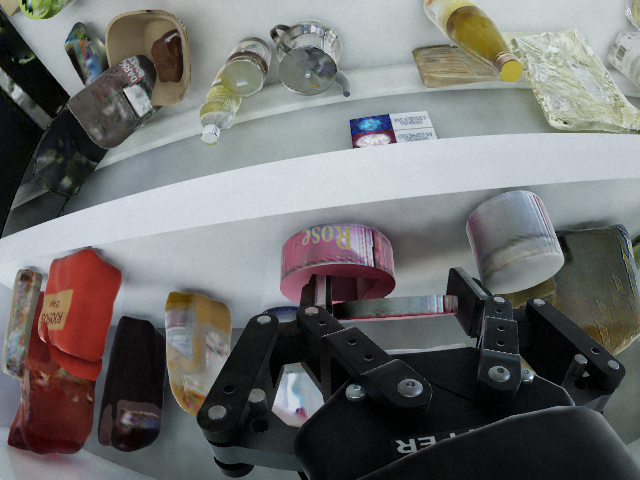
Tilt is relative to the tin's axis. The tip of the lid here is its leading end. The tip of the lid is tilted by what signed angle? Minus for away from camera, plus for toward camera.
+15.1°
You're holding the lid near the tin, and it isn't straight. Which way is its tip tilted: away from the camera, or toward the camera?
toward
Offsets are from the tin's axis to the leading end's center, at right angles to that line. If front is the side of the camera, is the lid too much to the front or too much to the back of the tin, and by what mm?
Too much to the front, 8 mm.
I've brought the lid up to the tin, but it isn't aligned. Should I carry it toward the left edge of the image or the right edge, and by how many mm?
The left edge, 30 mm
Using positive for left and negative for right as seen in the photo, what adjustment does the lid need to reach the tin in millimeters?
+30 mm
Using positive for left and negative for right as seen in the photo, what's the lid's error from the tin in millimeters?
-30 mm
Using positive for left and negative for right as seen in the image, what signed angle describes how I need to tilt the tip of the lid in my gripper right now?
2.1°
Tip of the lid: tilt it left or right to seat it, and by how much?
Left by 2.1°
